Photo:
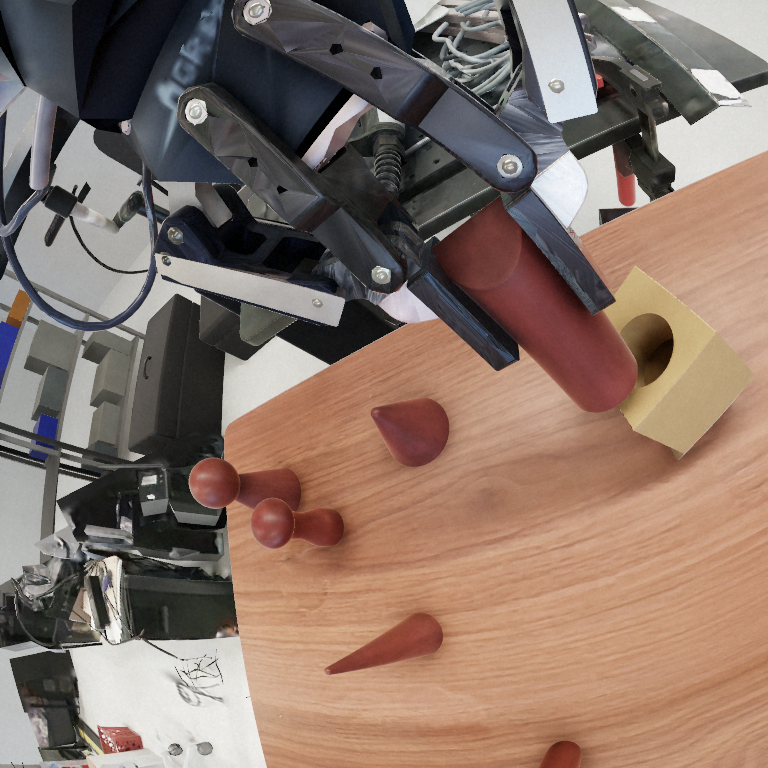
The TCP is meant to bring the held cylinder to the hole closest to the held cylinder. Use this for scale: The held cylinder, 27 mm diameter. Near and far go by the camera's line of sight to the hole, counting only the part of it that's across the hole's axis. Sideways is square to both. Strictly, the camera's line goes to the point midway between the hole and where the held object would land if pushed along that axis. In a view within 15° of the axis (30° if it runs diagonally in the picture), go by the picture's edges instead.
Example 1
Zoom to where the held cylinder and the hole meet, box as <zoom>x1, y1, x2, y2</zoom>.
<zoom>320, 90, 740, 510</zoom>
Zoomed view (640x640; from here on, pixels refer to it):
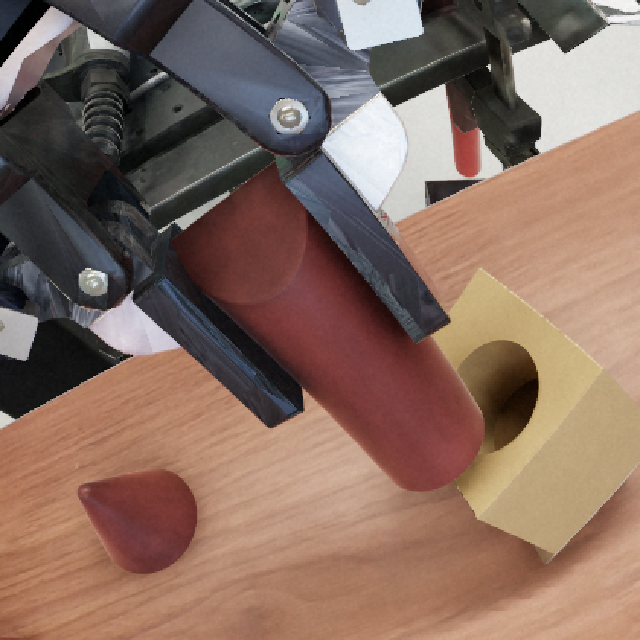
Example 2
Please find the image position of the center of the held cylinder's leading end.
(432, 439)
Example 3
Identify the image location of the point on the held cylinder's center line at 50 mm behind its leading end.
(313, 297)
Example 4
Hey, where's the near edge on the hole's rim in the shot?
(530, 418)
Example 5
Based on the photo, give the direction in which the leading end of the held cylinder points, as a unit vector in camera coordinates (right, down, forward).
[0.75, 0.51, 0.43]
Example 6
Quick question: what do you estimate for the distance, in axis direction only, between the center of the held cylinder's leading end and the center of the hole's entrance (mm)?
7.0 mm
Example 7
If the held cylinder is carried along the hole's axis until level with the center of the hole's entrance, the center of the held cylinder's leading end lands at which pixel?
(449, 449)
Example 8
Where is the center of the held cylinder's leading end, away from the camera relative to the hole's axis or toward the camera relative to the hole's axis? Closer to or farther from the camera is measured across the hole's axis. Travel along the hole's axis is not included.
away
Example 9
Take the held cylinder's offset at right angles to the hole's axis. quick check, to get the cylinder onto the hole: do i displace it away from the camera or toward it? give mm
toward the camera, 3.3 mm
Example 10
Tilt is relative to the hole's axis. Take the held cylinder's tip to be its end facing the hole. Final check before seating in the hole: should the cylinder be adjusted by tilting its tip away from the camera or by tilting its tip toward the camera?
It should be adjusted by tilting its tip 4° toward the camera.
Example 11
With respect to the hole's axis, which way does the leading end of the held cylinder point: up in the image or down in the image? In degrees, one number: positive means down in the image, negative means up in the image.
16
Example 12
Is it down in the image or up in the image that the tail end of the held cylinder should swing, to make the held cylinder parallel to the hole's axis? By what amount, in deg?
down, 16°
